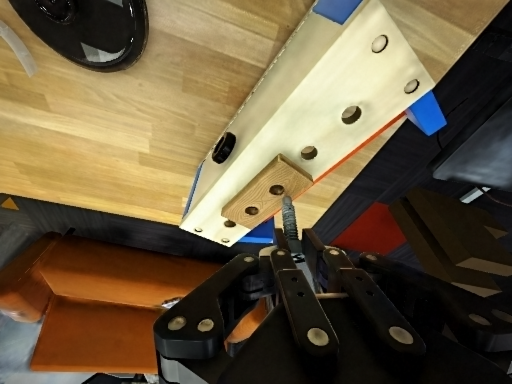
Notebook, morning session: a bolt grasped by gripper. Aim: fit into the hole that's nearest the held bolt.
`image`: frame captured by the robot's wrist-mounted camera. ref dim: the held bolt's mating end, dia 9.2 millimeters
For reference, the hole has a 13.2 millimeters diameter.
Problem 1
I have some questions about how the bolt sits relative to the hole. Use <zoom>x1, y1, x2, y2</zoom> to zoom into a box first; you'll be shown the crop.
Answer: <zoom>230, 150, 330, 250</zoom>
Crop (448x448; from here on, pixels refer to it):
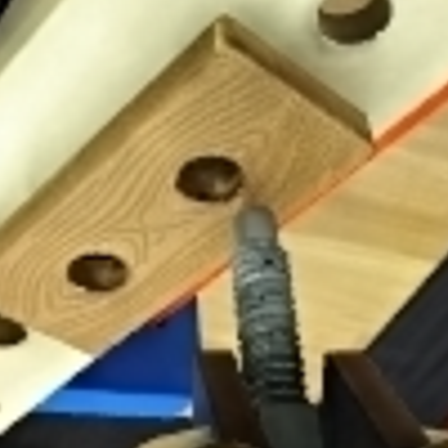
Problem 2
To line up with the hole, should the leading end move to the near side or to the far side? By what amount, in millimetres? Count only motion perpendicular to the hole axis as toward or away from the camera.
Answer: 6.8 mm to the near side
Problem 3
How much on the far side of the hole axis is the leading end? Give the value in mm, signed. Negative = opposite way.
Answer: 6.8
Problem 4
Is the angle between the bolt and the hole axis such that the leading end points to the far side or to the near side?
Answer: near side
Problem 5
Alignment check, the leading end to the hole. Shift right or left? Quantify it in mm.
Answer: 7.8 mm left
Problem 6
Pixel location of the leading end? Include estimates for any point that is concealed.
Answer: [254, 217]
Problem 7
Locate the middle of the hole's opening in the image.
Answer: [210, 180]
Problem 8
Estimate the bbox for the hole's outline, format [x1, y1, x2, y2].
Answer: [176, 156, 243, 204]
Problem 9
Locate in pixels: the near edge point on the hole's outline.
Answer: [206, 156]
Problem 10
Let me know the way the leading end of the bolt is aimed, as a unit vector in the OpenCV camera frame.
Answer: [-0.02, -0.82, 0.57]
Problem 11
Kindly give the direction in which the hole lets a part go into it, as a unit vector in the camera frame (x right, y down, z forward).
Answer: [0.01, -0.70, 0.71]
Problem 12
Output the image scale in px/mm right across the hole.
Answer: 5.1
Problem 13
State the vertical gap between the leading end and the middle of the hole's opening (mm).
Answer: 4.7
